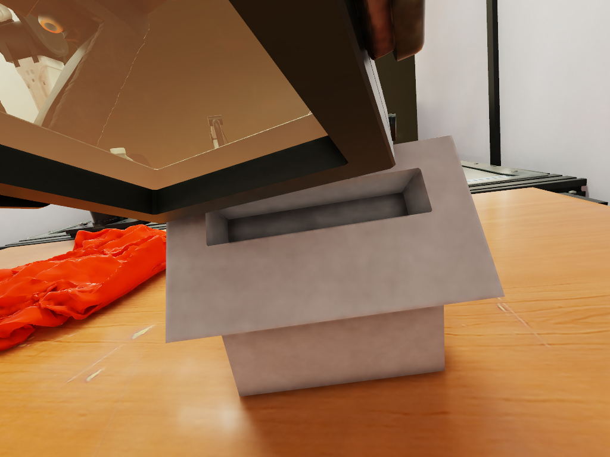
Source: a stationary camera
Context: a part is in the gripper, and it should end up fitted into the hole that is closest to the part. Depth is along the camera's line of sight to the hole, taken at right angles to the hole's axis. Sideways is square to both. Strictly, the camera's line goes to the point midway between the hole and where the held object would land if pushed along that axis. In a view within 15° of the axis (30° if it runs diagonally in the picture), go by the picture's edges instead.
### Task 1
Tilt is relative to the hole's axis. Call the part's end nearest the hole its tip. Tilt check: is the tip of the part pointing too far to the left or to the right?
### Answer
right

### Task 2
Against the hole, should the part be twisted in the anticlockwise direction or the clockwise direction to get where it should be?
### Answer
anticlockwise

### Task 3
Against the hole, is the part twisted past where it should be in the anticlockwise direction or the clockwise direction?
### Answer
clockwise

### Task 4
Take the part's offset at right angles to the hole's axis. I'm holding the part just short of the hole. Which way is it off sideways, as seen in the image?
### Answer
Left.

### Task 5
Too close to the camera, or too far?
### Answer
Too far.
